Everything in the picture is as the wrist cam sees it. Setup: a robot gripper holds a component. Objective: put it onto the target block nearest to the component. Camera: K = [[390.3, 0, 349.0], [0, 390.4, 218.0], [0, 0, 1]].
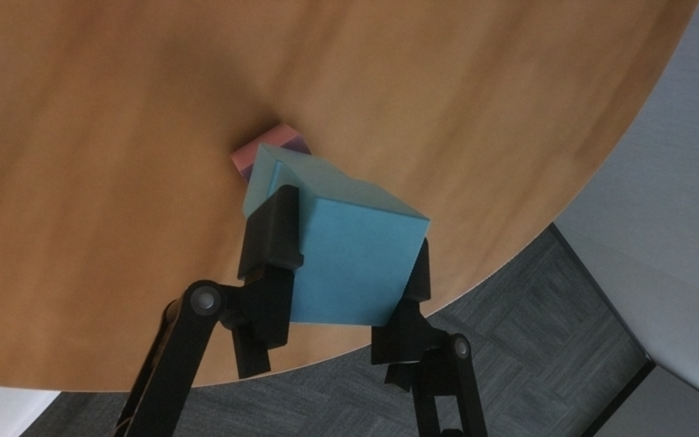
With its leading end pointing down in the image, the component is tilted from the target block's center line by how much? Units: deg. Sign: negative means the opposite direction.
1
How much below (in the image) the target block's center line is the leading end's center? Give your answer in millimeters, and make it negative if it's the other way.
-8
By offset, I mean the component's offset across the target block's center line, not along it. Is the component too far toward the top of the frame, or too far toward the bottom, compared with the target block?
Too far toward the top
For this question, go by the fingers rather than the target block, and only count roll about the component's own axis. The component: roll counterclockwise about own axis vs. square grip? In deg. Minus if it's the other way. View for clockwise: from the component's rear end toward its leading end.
8
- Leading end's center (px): [316, 221]
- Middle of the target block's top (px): [305, 208]
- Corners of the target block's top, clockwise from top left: [276, 159], [353, 177], [329, 249], [254, 239]
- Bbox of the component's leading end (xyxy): [253, 160, 376, 271]
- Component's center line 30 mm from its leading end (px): [357, 269]
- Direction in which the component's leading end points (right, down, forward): [-0.38, -0.36, 0.85]
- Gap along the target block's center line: 30 mm
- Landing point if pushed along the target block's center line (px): [290, 189]
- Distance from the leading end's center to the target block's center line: 9 mm
